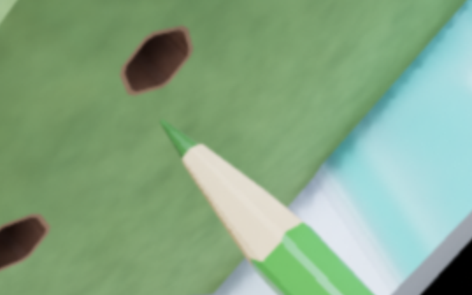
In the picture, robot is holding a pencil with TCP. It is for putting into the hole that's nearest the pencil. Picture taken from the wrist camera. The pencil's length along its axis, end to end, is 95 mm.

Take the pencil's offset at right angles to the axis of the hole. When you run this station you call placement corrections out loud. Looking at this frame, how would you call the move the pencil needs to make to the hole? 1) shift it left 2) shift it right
2
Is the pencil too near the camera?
Yes
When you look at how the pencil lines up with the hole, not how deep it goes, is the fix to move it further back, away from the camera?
Yes
